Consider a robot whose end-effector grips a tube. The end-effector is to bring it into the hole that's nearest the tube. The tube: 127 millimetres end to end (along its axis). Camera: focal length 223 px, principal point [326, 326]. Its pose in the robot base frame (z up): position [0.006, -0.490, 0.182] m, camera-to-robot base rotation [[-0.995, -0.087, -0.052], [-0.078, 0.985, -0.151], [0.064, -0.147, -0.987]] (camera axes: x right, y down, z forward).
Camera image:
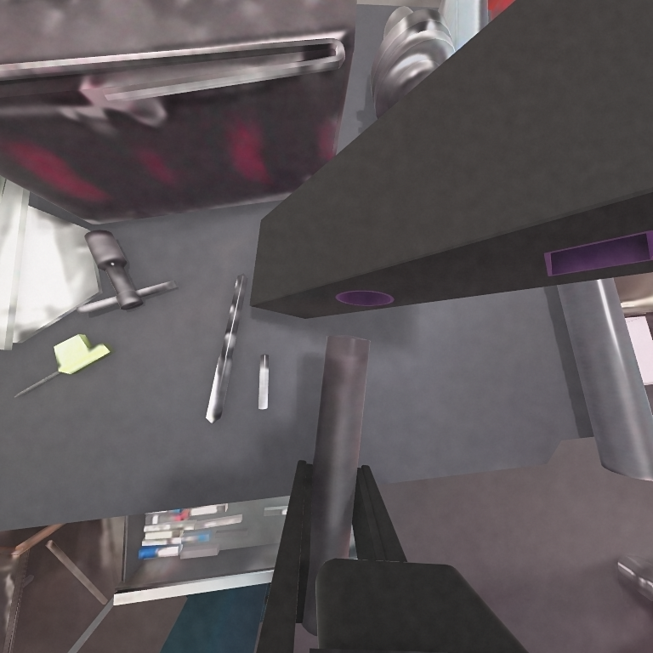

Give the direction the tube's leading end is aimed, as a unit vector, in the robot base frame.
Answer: [-0.03, -0.99, 0.11]

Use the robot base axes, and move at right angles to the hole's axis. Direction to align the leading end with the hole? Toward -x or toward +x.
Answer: -x

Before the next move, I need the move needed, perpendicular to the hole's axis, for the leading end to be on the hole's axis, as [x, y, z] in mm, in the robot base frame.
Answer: [-6.6, 0.0, -0.3]

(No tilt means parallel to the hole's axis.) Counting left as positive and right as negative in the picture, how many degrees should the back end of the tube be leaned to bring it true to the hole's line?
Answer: -3°

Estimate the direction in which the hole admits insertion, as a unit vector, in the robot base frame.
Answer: [0.00, -1.00, 0.00]

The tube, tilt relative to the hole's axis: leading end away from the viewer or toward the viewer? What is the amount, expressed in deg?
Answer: Toward, 6°

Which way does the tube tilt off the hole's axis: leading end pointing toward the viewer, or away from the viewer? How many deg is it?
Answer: Toward, 6°
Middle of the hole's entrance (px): [364, 299]
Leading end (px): [348, 335]
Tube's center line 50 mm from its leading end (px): [337, 440]
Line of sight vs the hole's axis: 74°
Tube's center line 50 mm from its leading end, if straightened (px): [341, 446]
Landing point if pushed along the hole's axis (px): [351, 297]
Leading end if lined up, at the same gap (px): [362, 336]
